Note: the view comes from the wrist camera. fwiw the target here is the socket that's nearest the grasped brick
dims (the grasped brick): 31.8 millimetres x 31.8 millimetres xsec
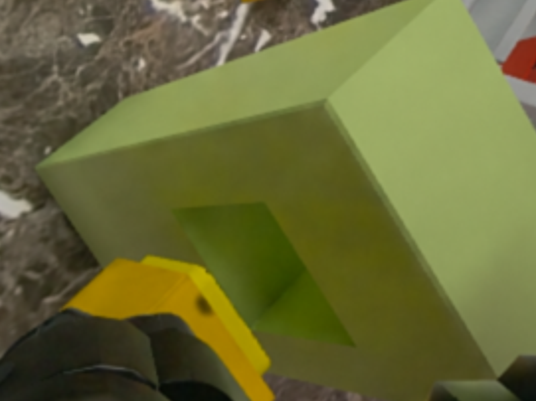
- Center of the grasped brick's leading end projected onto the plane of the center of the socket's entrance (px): (250, 263)
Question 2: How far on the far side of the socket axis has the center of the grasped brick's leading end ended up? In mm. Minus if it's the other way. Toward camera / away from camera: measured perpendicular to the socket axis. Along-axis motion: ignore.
-1.3
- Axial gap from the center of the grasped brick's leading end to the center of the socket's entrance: 14.8 mm
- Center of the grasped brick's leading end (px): (206, 307)
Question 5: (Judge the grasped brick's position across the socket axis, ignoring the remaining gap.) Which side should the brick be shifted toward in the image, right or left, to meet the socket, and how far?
Right, 2.3 mm
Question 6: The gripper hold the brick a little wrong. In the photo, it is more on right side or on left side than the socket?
Left side
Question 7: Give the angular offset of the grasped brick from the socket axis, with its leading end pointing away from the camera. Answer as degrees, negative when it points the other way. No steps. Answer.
-5
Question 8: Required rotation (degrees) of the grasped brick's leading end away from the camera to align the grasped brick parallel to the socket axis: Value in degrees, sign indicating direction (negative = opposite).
5
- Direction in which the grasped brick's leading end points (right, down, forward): [0.71, -0.58, 0.40]
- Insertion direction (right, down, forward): [0.70, -0.54, 0.47]
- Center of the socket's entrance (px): (256, 272)
